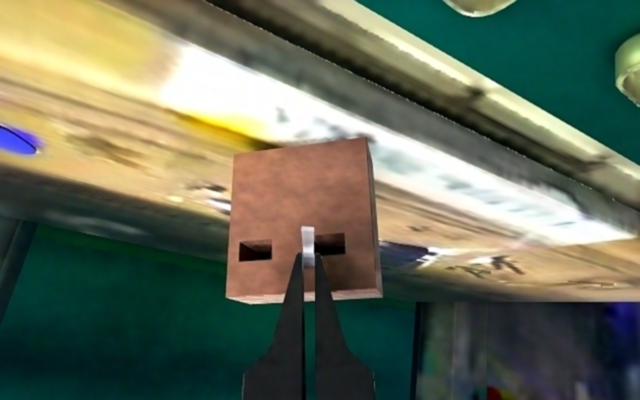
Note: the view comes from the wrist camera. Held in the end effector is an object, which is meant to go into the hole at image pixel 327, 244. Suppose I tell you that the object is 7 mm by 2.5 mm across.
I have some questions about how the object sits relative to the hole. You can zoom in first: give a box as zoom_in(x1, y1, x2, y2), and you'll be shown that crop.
zoom_in(240, 220, 360, 340)
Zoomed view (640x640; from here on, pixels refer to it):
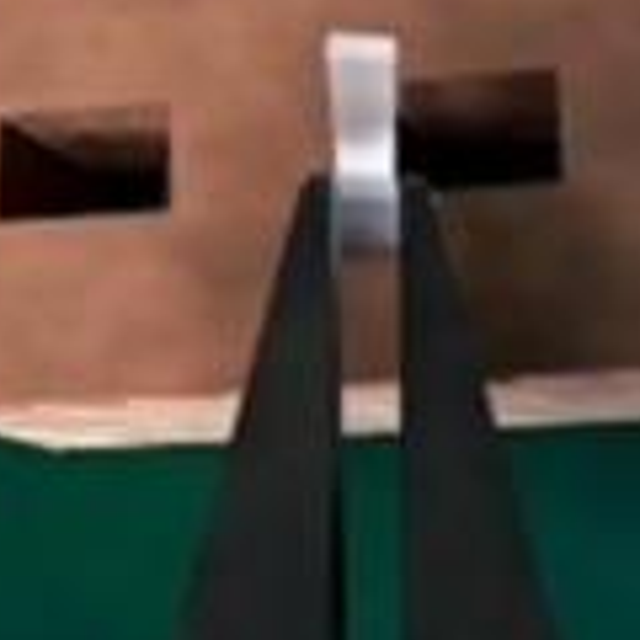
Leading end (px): [369, 241]
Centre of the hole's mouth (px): [465, 131]
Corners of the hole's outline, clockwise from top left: [371, 83], [557, 67], [562, 181], [372, 195]
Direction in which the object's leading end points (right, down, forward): [-0.01, 0.43, 0.90]
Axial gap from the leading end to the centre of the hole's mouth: 4.4 mm
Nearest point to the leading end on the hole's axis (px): [449, 113]
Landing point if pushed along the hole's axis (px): [387, 255]
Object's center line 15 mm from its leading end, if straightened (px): [295, 184]

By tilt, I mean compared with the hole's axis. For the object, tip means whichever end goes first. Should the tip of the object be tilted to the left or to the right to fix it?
The tip should be tilted to the right.

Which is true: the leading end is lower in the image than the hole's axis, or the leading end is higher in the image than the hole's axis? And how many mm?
7.2 mm lower

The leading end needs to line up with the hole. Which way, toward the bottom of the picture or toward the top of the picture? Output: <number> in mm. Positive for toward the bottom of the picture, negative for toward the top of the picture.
-7.2

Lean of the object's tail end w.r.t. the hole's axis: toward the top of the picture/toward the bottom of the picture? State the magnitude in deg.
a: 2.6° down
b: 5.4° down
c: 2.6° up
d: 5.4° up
d

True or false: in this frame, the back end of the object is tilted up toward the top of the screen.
True

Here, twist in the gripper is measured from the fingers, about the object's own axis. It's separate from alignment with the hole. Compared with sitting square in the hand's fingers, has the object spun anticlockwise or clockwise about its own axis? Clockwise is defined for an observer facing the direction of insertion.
Clockwise
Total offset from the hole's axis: 8.6 mm
